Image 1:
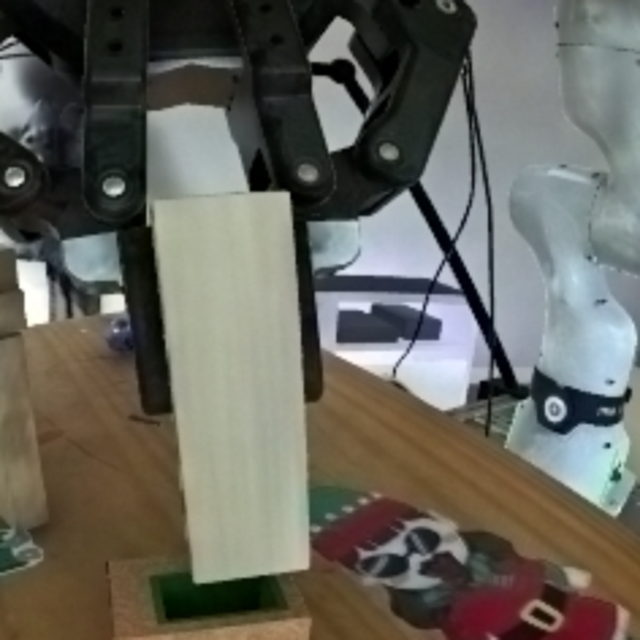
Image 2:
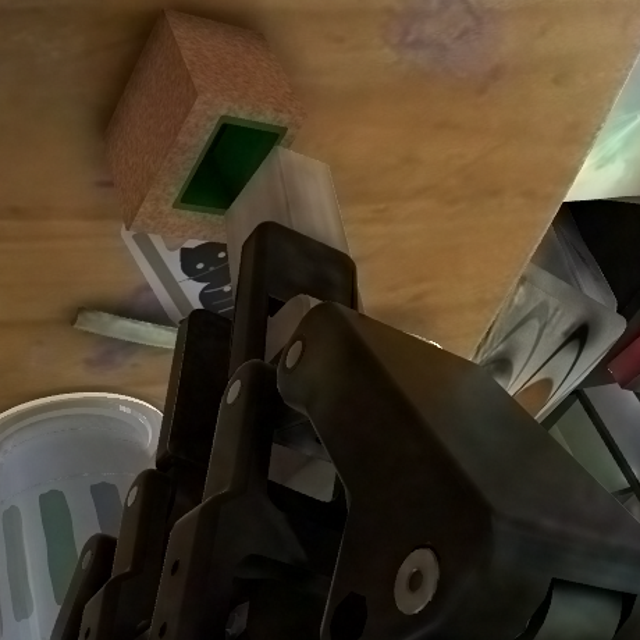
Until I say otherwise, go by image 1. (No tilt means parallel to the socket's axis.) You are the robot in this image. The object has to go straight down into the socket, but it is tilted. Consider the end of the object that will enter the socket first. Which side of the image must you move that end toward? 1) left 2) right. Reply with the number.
1
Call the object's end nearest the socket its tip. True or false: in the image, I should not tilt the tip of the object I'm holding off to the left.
False
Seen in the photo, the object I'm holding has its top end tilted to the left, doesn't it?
Yes
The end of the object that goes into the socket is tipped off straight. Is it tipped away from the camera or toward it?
toward
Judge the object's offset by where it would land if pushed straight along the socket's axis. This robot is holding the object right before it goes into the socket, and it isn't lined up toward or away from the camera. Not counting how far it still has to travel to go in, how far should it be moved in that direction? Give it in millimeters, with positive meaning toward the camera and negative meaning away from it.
-4.6 mm
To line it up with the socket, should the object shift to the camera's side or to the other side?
the other side
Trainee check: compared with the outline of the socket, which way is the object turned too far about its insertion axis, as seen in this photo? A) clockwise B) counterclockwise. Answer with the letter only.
A
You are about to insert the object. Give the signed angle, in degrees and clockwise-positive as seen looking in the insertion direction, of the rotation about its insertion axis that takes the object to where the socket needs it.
-3°
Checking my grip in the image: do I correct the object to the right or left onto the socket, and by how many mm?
Left, 6.5 mm
